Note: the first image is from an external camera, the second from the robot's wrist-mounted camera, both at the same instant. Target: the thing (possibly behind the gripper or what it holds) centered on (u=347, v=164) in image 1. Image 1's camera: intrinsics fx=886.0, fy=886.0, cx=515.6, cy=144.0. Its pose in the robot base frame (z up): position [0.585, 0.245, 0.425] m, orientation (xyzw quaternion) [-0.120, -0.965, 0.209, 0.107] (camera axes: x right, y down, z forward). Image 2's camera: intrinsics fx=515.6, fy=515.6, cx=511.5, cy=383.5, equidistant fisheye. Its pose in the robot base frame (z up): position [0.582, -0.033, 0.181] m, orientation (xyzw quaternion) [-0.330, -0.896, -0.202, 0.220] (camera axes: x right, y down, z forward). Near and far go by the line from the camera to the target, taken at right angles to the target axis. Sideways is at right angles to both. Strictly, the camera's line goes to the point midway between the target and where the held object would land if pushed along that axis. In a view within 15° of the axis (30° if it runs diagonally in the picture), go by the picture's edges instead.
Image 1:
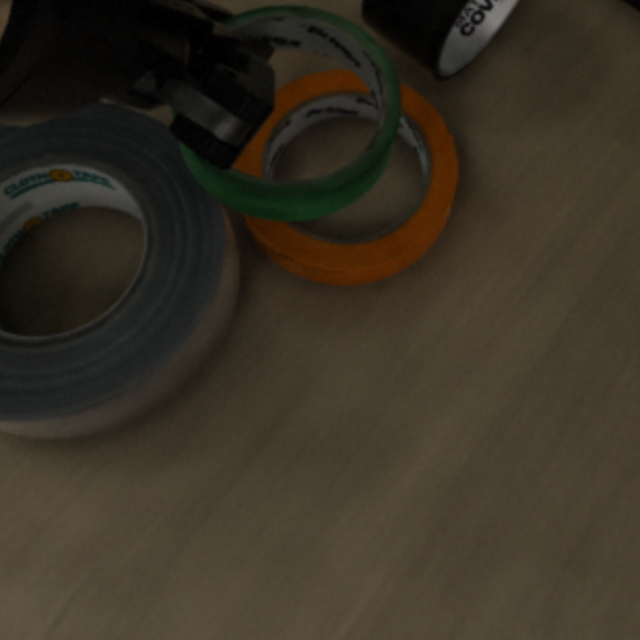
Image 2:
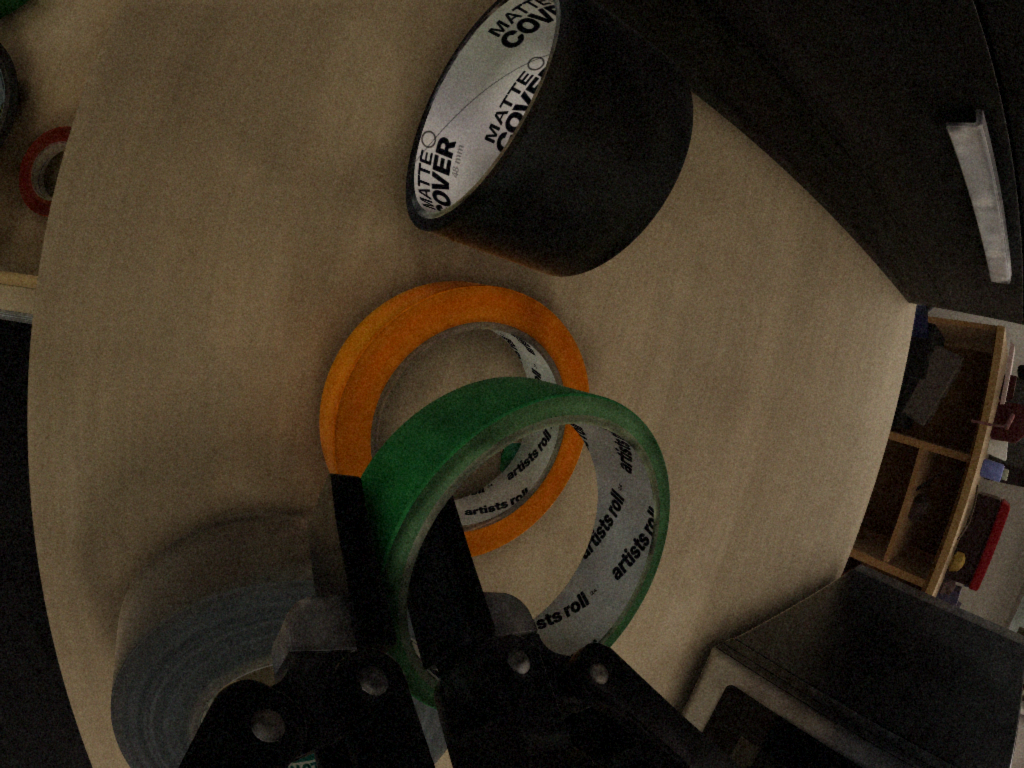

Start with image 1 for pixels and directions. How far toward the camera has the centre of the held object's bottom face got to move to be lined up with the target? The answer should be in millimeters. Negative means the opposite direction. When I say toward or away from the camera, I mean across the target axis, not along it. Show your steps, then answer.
Image 1: leading end at (290, 124), target at (347, 164)
Image 2: leading end at (495, 535), target at (477, 432)
Let g be the gap along the axis, d the offset away from image 1's camera, and s the offset to the right in image 1
s ≈ -23.9 mm
In image 1 it looks 18.1 mm out along the axis: 0.41 g + 0.91 d + 0.06 s = 18.1
In image 2 it looks 19.7 mm out along the axis: 0.56 g - 0.77 d + 0.31 s = 19.7
Solving: g = 48.1 mm, d = -0.2 mm
Answer: -0.2
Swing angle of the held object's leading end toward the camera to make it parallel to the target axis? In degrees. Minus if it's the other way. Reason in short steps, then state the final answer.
Leading end at (290, 124)
20 mm back along its center line: (289, 101)
If it were straight, that would be at (287, 102)
The difference has a component of 0.9 px away from the camera
At about 2.14 px/mm, that's 0.9 / 2.14 = 0.4 mm
Its rear end leans asin(0.4 / 20) = 1° that way, so its leading end points toward the camera
Answer: -1
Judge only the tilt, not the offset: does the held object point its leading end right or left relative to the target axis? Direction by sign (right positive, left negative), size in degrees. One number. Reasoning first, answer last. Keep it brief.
Leading end at (290, 124)
20 mm back along its center line: (289, 101)
If it were straight, that would be at (287, 102)
The difference has a component of 2.7 px right
At about 2.49 px/mm, that's 2.7 / 2.49 = 1.1 mm
Its rear end leans asin(1.1 / 20) = 3° that way, so its leading end points left
Answer: -3
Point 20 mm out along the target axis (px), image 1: (347, 146)
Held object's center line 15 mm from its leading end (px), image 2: (526, 557)
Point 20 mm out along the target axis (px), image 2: (505, 449)
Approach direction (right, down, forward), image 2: [-0.53, -0.22, 0.82]
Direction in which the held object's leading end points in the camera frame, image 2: [-0.56, -0.17, 0.81]
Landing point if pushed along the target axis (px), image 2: (427, 474)
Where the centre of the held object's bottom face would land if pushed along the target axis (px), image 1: (297, 169)
